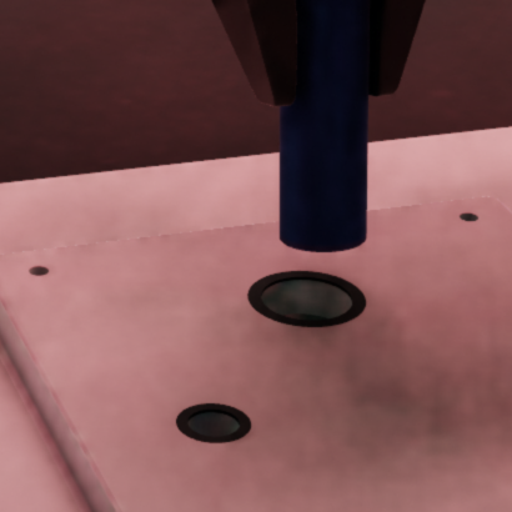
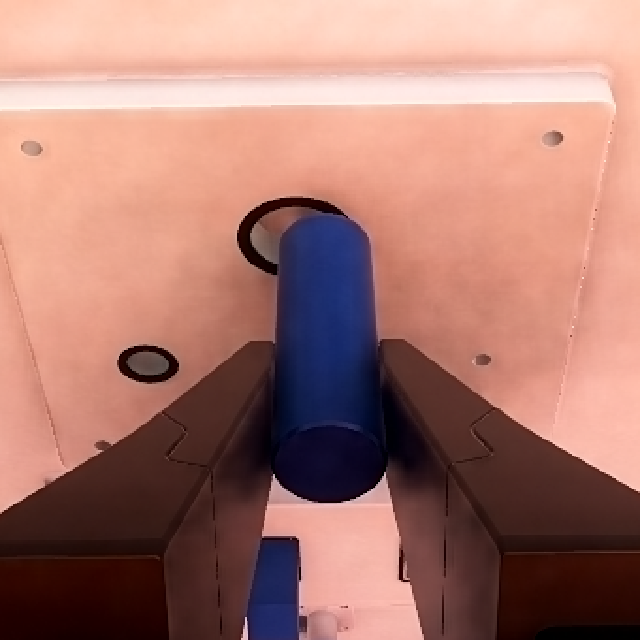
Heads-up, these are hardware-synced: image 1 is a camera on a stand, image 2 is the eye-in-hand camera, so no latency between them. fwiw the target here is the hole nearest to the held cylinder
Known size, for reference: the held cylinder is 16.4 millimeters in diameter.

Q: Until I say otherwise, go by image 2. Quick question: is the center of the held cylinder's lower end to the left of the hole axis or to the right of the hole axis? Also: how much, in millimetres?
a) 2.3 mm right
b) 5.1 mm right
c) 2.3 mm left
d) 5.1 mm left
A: b
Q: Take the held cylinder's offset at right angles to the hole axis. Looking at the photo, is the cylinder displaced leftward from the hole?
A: No
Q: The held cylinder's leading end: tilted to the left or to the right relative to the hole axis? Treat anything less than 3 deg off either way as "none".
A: none
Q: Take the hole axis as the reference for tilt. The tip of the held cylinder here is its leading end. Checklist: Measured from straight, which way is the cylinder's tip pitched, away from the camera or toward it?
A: The tip is pitched 10° away from the camera.
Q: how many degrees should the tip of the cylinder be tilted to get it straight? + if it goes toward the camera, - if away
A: +10°
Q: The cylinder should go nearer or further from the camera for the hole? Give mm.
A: Further, 6.5 mm.
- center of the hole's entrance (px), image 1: [306, 298]
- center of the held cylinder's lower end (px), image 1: [322, 239]
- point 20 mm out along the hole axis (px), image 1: [313, 202]
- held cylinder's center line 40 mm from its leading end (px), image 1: [324, 32]
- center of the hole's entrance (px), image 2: [296, 238]
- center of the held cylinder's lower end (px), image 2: [324, 248]
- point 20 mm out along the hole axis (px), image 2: [295, 324]
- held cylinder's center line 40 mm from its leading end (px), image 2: [328, 417]
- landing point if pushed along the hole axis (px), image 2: [324, 214]
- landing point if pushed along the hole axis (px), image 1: [319, 279]
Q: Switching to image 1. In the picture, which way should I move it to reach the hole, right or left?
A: left
